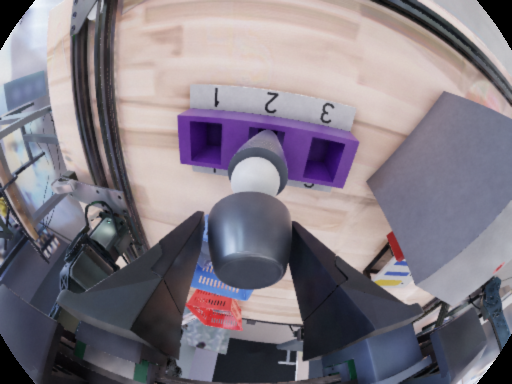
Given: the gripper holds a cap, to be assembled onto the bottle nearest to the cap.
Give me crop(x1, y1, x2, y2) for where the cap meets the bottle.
crop(190, 180, 310, 300)
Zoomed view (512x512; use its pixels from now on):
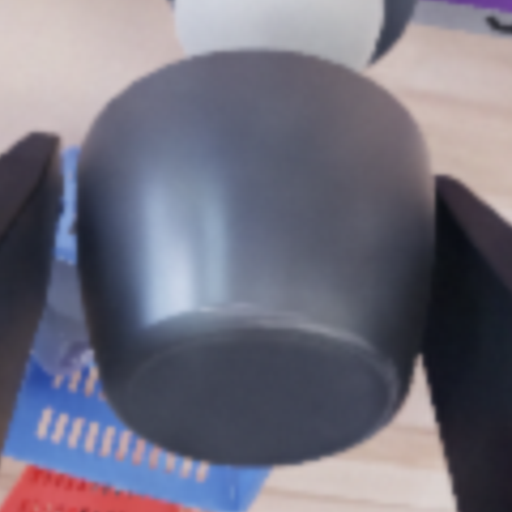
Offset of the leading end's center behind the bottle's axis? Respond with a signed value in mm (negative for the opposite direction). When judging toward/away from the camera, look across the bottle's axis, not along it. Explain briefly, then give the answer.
Leading end at (254, 192), bottle at (263, 66)
Gap along the axis ≈ 23.2 mm
Pushed straight on, it lands at (277, 82)
Its miss has a component of 12.6 px away from the viewer
Scale that way ≈ 5.46 px/mm
Offset = 12.6 / 5.46 = 2.3 mm
So: 2.3
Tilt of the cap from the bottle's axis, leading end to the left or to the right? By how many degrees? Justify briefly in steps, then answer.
Leading end at (254, 192)
30 mm back along its center line: (257, 396)
If it were straight, that would be at (212, 392)
The difference has a component of 44.5 px to the right
At about 9.8 px/mm, that's 44.5 / 9.8 = 4.5 mm
Its tail end leans asin(4.5 / 30) = 9° that way, so its leading end points to the left
So: left, 9 degrees
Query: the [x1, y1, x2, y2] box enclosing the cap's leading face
[76, 46, 432, 302]
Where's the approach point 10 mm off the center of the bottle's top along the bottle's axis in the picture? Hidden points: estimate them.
(253, 109)
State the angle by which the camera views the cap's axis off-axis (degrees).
45 degrees
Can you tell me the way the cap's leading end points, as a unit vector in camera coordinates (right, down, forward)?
[-0.03, -0.58, 0.81]
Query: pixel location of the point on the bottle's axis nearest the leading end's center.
(238, 175)
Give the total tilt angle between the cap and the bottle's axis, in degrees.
9 degrees
